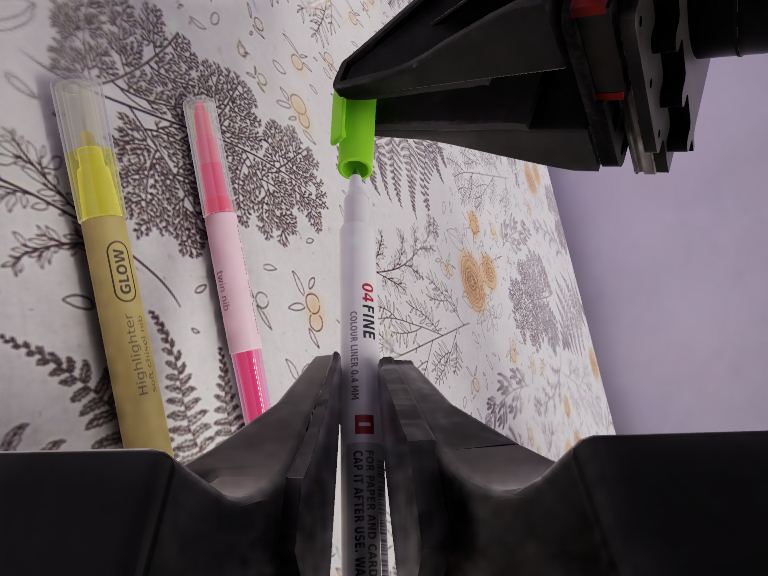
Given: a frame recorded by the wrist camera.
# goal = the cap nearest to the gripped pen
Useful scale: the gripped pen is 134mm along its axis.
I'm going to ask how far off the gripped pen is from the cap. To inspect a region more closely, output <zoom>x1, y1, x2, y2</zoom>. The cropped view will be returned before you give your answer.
<zoom>270, 140, 420, 290</zoom>
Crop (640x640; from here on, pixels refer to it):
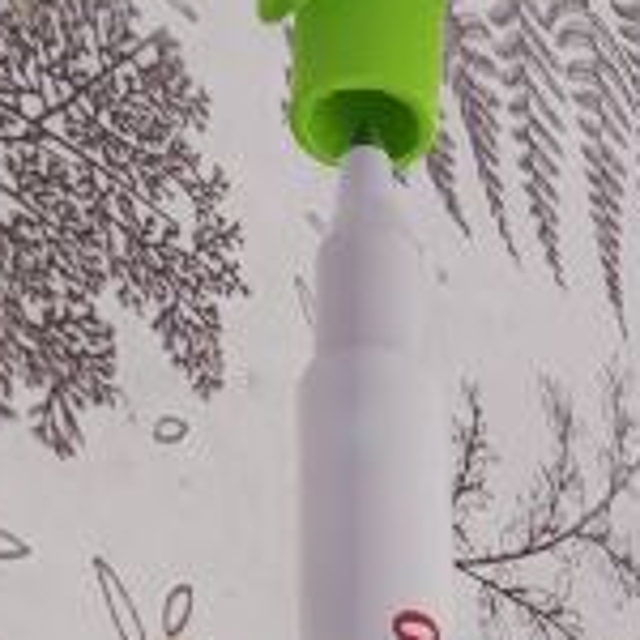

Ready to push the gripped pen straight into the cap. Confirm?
Not yet. Swing the gripped pen's tail end 4 deg to the left, pivoting on its leading end. Shift the gripped pen 4 mm further from the camera. Then slide it straight in.

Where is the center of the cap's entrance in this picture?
(362, 126)

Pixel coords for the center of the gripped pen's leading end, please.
(364, 121)

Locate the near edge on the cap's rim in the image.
(365, 88)

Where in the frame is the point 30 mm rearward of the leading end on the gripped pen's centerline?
(372, 470)

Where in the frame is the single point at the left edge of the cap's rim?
(306, 122)

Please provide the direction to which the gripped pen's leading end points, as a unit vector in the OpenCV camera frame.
[-0.04, -0.87, 0.49]

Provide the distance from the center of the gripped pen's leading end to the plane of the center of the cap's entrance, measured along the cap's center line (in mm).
3 mm

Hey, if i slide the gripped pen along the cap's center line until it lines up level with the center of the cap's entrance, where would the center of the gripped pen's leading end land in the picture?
(366, 88)

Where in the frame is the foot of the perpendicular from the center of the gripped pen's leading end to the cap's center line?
(360, 159)
